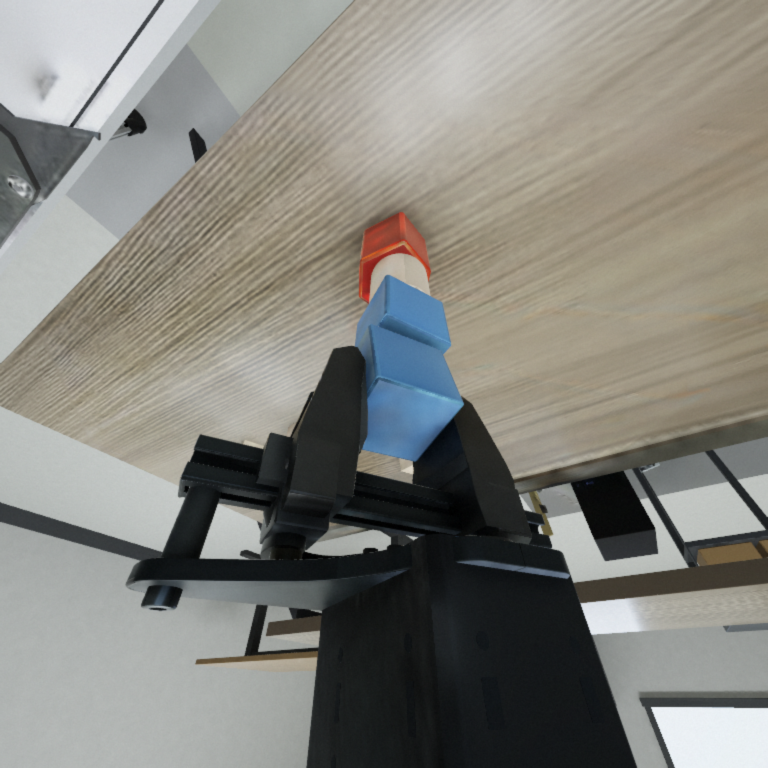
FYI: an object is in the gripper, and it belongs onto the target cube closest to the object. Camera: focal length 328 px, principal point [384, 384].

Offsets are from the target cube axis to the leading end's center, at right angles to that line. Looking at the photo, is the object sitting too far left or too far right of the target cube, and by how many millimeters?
Too far left, 4.5 mm
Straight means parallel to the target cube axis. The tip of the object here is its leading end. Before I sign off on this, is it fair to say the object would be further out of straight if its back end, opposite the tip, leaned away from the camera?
No
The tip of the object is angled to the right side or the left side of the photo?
It is angled to the left side.
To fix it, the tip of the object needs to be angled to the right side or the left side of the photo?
It needs to be angled to the right side.
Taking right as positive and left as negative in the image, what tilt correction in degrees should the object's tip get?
7°
